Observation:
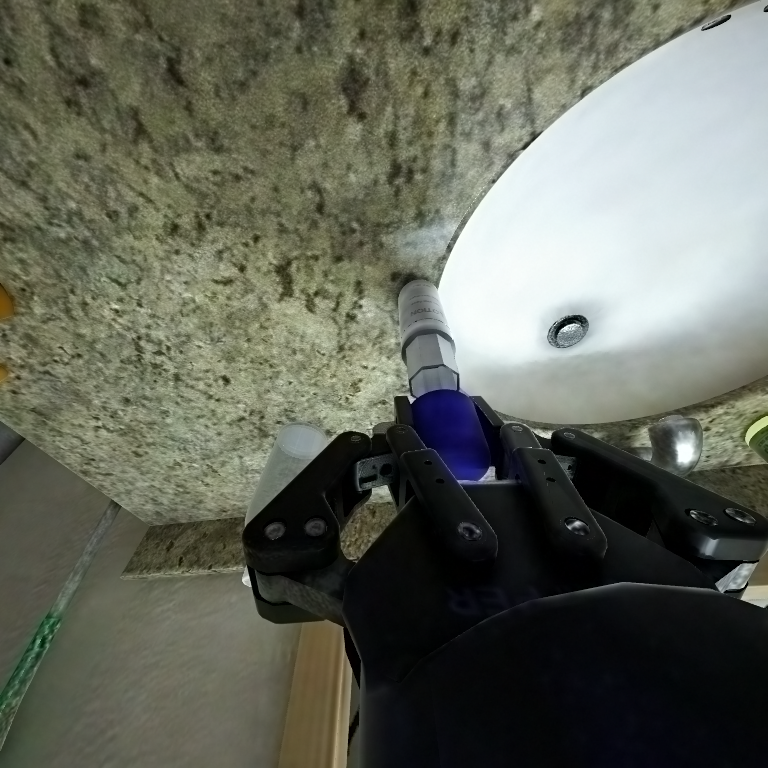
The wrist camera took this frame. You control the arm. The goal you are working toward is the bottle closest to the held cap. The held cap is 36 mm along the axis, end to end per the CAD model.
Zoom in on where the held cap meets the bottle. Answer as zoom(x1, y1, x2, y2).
zoom(340, 300, 520, 480)
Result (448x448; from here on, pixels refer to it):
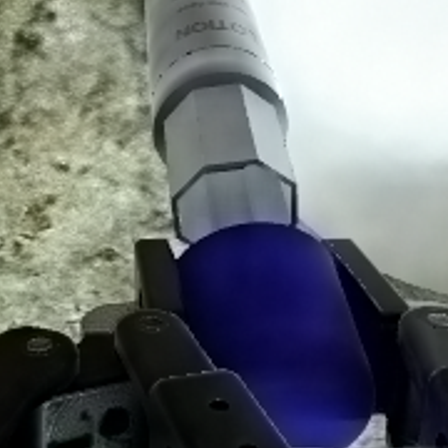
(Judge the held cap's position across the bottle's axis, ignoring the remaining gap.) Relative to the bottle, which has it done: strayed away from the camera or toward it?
away
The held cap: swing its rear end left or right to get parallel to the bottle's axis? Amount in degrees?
Left, 1 degree
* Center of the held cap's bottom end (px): [249, 287]
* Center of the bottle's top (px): [234, 212]
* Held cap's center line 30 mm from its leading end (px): [276, 403]
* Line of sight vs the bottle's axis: 40 degrees
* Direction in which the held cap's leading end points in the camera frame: [-0.01, -0.62, 0.78]
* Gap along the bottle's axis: 19.5 mm
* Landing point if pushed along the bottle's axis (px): [237, 227]
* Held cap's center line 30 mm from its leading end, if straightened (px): [272, 405]
